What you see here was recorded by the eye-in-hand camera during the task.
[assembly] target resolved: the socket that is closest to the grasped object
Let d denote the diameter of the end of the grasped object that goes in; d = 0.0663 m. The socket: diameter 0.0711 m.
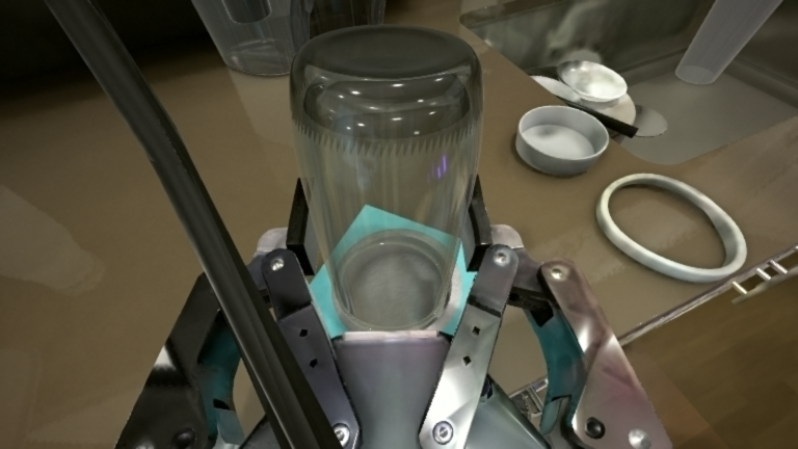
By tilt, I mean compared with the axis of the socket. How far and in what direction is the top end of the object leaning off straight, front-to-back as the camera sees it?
8° away from the camera
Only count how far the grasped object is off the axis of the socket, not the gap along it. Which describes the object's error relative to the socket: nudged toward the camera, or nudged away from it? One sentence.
It's nudged toward the camera.
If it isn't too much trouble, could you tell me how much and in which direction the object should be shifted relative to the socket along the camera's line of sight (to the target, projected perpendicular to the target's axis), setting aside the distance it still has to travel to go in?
10.7 mm away from the camera
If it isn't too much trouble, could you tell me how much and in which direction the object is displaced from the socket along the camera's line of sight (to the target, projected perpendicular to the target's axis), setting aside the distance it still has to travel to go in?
10.7 mm toward the camera
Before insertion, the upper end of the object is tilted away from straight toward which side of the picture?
Right
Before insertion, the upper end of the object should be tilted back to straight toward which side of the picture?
Left
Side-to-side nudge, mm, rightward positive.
3.2 mm
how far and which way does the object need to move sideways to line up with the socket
3.2 mm right
